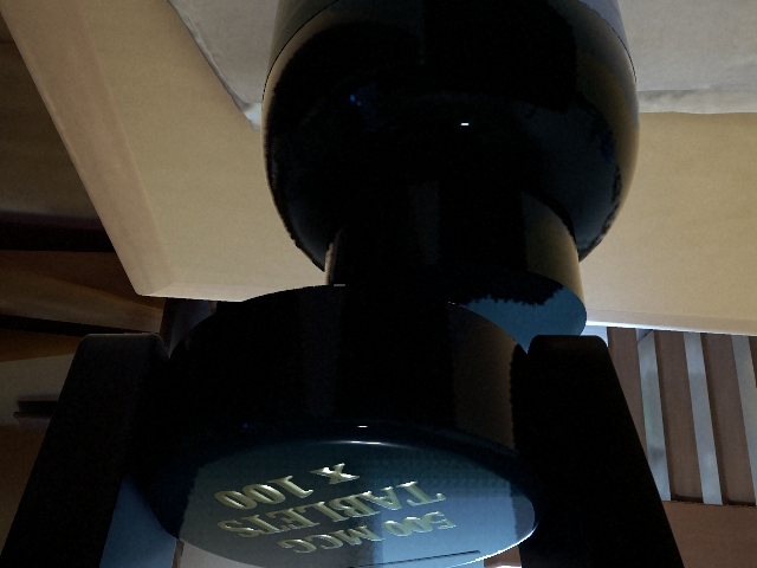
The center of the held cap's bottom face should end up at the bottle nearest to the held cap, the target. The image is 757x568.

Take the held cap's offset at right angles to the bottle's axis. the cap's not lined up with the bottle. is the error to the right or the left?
to the left

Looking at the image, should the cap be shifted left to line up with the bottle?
No

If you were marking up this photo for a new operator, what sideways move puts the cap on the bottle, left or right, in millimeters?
Right, 11.2 mm

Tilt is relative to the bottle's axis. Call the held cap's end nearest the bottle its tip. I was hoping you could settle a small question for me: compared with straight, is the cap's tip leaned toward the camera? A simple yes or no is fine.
No

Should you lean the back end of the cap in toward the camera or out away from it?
away

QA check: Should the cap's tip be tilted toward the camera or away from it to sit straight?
The tip should be tilted 10° toward the camera.
